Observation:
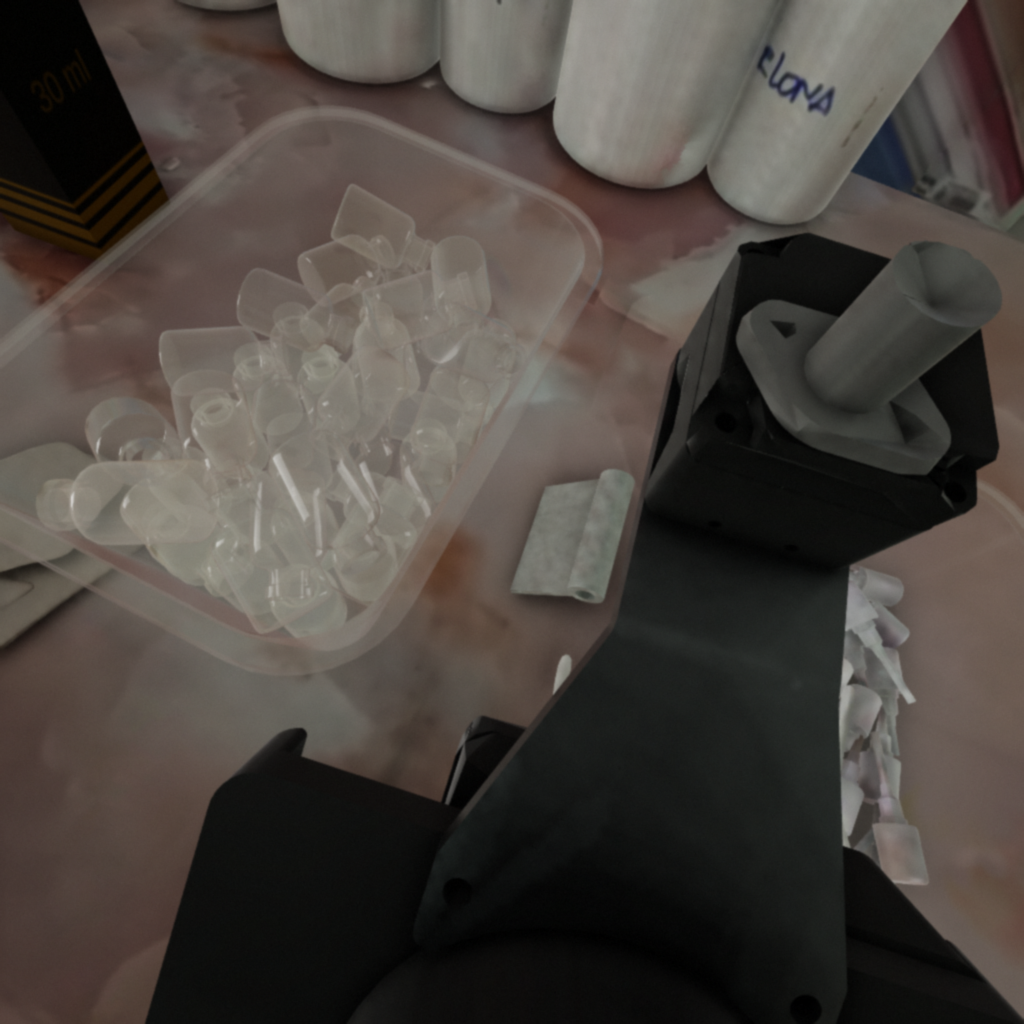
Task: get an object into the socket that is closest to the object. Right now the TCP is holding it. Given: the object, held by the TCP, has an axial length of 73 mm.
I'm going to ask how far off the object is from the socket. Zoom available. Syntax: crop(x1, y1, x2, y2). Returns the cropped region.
crop(480, 560, 640, 720)
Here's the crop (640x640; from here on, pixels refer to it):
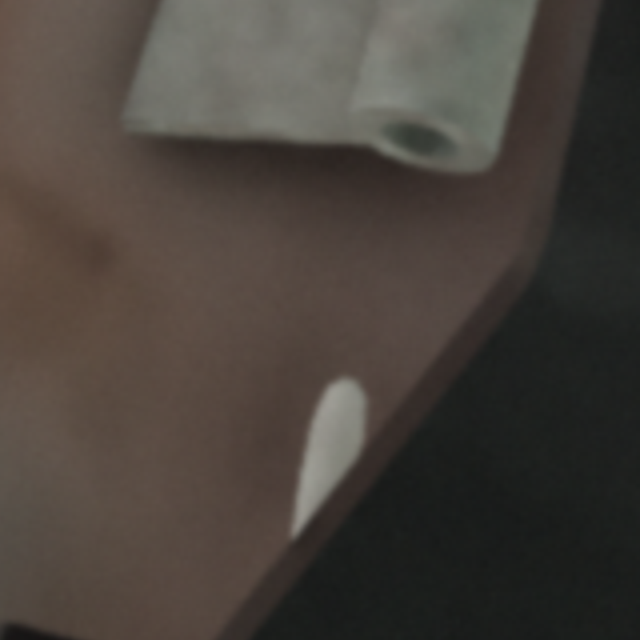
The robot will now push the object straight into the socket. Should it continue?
Yes. It's lined up and straight, so push it straight in.
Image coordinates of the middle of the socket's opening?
x=420, y=140
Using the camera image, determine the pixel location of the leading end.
x=349, y=381
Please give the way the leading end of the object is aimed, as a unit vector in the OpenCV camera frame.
[0.28, -0.86, 0.42]
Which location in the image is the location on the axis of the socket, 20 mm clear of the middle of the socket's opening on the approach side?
x=357, y=366
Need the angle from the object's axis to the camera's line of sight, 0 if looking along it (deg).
77 degrees
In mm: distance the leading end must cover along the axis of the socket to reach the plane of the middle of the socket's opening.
21.4 mm
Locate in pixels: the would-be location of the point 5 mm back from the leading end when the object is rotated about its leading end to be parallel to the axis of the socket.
x=333, y=441
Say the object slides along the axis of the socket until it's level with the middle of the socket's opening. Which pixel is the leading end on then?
x=417, y=139
